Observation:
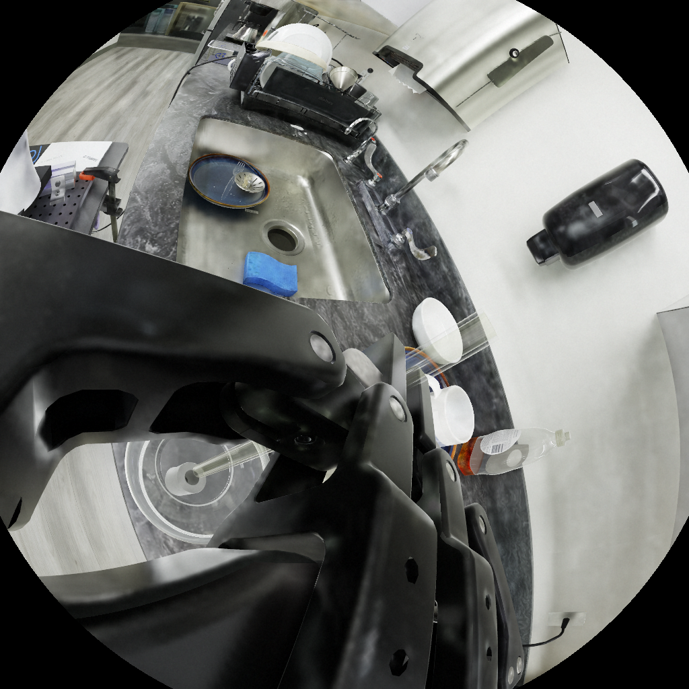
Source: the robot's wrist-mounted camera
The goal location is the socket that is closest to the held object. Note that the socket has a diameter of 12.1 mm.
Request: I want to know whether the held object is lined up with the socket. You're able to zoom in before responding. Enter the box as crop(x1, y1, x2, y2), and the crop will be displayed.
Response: crop(160, 420, 260, 520)
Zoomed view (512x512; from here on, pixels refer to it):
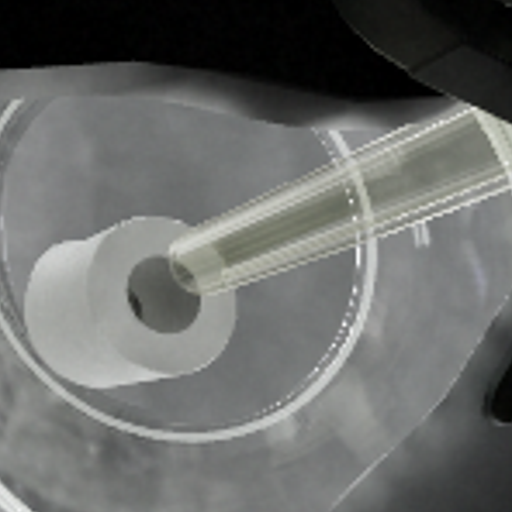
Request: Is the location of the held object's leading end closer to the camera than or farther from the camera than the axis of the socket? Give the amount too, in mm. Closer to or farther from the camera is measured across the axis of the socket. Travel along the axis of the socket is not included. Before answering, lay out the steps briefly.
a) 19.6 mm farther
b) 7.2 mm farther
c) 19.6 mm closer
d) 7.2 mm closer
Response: Leading end at (199, 263), socket at (164, 294)
Gap along the axis ≈ 1.2 mm
Pushed straight in, it lands at (196, 264)
Its miss has a component of 41.8 px farther from the camera
Scale that way ≈ 5.77 px/mm
Offset = 41.8 / 5.77 = 7.2 mm
=> b
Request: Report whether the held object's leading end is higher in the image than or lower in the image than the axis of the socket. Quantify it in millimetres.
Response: 2.8 mm higher
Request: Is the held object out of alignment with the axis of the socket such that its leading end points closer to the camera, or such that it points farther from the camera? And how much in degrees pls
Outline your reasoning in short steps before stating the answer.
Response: Leading end at (199, 263)
50 mm back along its center line: (328, 210)
If it were straight, that would be at (342, 209)
The difference has a component of 13.3 px closer to the camera
At about 6.82 px/mm, that's 13.3 / 6.82 = 2.0 mm
Its rear end leans asin(2.0 / 50) = 2° that way, so its leading end points farther from the camera
=> 2 deg farther
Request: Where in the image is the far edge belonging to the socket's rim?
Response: (197, 283)
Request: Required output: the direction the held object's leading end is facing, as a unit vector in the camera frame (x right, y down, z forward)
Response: [-0.73, 0.49, 0.47]
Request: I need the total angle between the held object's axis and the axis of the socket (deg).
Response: 2
